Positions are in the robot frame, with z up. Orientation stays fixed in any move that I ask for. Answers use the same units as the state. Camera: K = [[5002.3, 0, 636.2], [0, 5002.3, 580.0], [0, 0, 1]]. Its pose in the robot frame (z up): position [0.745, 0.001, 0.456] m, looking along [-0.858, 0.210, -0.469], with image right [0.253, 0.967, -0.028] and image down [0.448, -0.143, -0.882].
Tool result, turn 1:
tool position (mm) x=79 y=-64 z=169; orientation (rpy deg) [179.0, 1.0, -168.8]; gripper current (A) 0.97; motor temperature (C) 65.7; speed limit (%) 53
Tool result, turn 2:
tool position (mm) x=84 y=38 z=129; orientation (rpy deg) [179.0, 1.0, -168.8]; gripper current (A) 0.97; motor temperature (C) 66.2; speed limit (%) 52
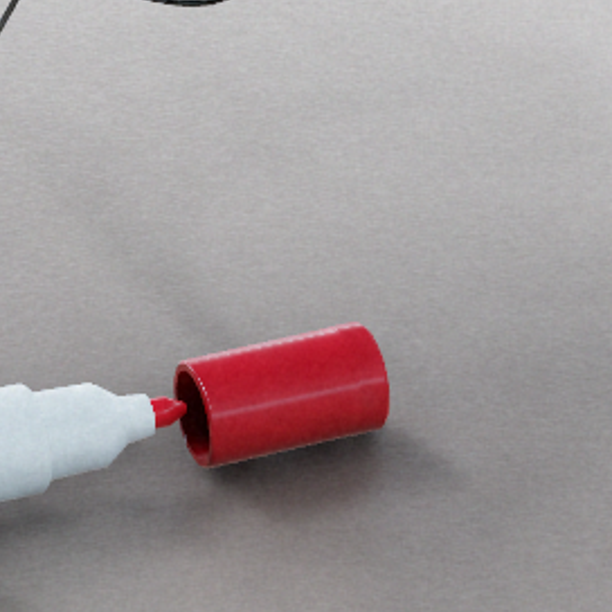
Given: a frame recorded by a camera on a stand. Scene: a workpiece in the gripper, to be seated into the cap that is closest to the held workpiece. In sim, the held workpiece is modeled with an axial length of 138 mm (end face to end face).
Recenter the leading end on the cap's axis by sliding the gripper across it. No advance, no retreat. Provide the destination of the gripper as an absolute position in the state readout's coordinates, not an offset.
x=83 y=38 z=127
